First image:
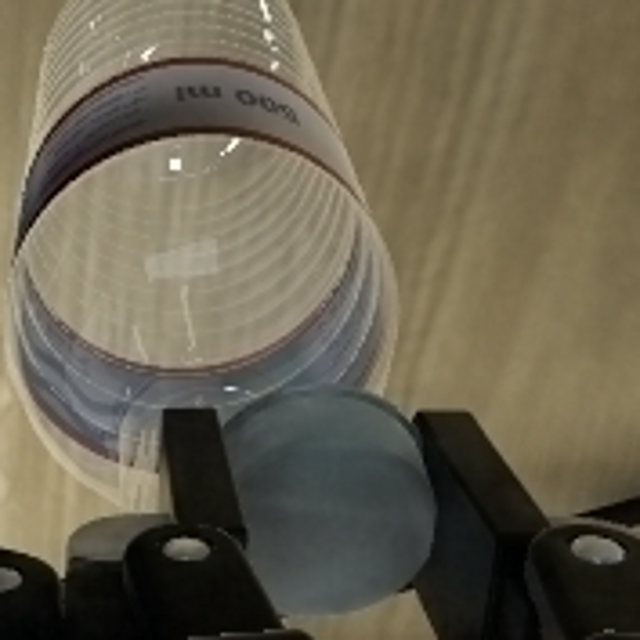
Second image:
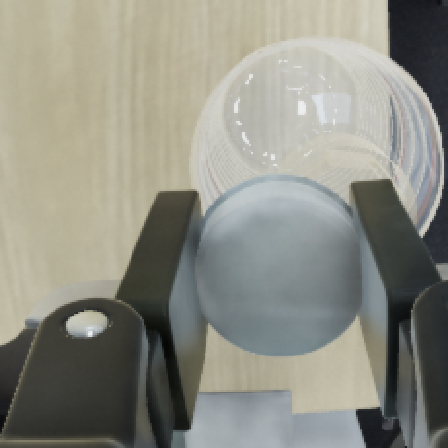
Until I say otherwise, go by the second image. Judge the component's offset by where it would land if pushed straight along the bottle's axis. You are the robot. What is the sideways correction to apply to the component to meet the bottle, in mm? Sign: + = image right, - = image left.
+12.8 mm
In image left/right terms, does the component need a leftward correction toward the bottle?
No
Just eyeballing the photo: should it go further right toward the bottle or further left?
It should go further right.
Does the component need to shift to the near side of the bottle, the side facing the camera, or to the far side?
near
